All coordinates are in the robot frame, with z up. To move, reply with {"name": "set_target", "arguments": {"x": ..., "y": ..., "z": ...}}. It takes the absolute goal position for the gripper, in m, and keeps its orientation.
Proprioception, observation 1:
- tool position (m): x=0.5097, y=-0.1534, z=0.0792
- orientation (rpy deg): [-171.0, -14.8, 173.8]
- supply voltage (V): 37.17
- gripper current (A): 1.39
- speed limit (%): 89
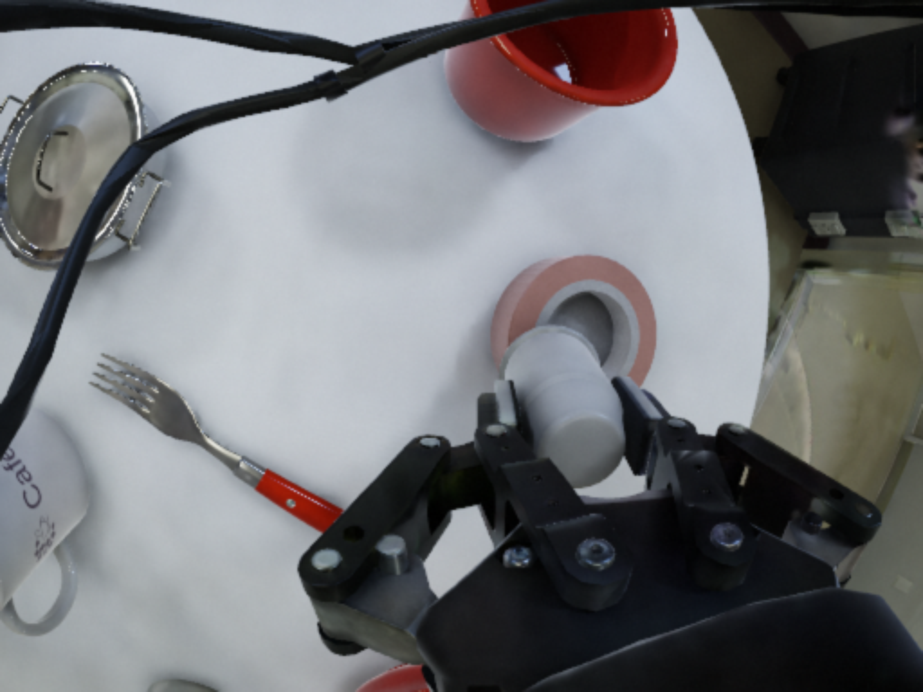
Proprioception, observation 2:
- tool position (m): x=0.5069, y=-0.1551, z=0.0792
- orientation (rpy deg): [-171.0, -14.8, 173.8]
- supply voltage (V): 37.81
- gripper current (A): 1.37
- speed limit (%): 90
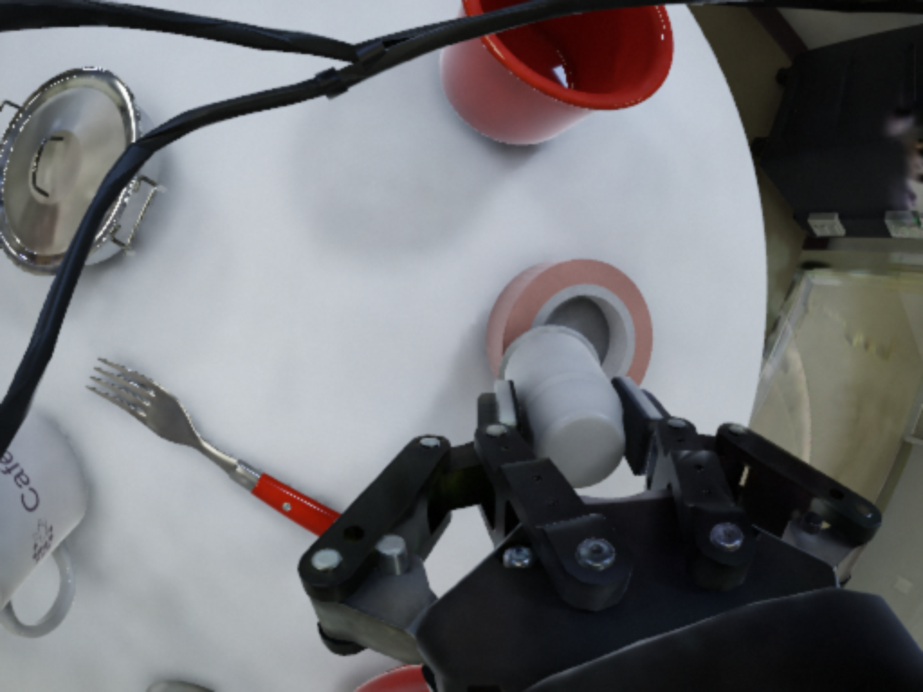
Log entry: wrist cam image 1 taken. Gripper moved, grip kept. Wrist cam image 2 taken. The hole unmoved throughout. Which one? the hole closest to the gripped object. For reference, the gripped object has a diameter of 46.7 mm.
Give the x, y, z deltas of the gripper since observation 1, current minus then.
x=-0.0028, y=-0.0017, z=0.0000
